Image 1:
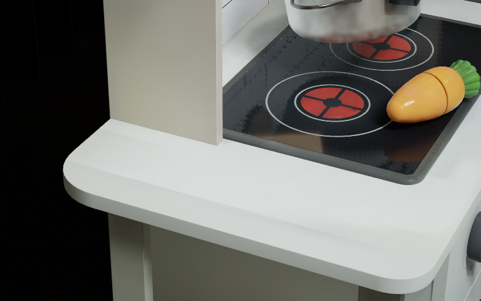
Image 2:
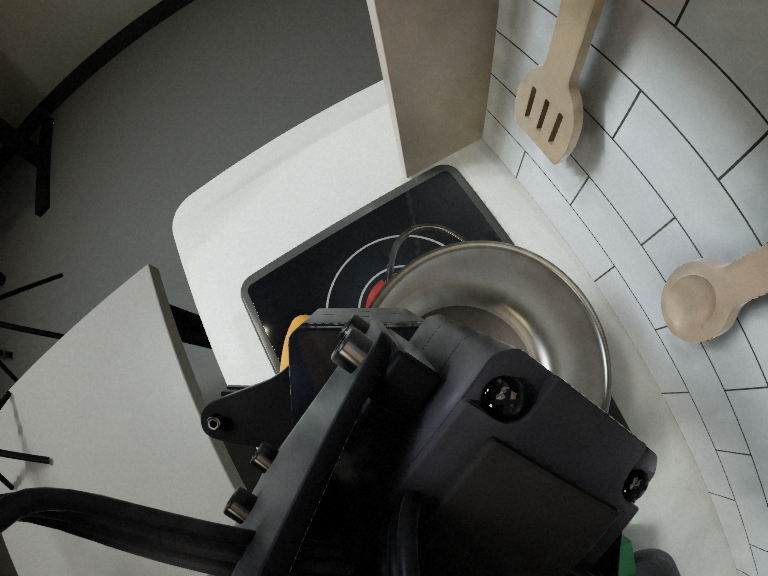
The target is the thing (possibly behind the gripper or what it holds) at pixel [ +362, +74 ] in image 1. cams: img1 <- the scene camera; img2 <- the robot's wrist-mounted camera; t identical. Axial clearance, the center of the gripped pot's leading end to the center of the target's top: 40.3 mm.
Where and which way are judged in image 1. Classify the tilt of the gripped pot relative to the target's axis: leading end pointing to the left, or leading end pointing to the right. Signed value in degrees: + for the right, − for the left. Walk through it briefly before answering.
Leading end at (356, 25)
10 mm back along its center line: (354, 13)
If it were straight, that would be at (356, 14)
The difference has a component of 2.0 px to the left
At about 1.22 px/mm, that's 2.0 / 1.22 = 1.6 mm
Its top leans asin(1.6 / 10) = 9° that way, so its leading end points to the right
Answer: 9
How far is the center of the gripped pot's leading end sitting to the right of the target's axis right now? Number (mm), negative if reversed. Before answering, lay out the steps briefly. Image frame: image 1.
Leading end at (356, 25), target at (362, 74)
Gap along the axis ≈ 40.3 mm
Pushed straight on, it lands at (353, 68)
Its miss has a component of 9.4 px to the left
Scale that way ≈ 1.19 px/mm
Offset = 9.4 / 1.19 = 7.9 mm
Answer: -7.9
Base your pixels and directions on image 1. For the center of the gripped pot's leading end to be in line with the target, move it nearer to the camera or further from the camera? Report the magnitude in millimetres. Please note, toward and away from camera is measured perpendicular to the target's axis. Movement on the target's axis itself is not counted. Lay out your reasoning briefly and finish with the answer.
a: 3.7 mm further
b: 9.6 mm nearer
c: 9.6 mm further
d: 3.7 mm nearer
Leading end at (356, 25), target at (362, 74)
Gap along the axis ≈ 40.3 mm
Pushed straight on, it lands at (353, 68)
Its miss has a component of 5.4 px further from the camera
Scale that way ≈ 0.56 px/mm
Offset = 5.4 / 0.56 = 9.6 mm
Answer: b
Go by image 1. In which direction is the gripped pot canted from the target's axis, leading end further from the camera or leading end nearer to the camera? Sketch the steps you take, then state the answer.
Leading end at (356, 25)
10 mm back along its center line: (354, 13)
If it were straight, that would be at (356, 14)
The difference has a component of 0.7 px further from the camera
At about 0.52 px/mm, that's 0.7 / 0.52 = 1.3 mm
Its top leans asin(1.3 / 10) = 7° that way, so its leading end points nearer to the camera
Answer: Nearer
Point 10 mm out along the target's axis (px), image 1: (363, 63)
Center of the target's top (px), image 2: (439, 383)
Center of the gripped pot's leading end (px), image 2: (463, 382)
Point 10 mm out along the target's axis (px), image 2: (440, 383)
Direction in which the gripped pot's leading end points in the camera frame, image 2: [-0.08, 0.29, 0.95]
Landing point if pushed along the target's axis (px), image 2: (459, 383)
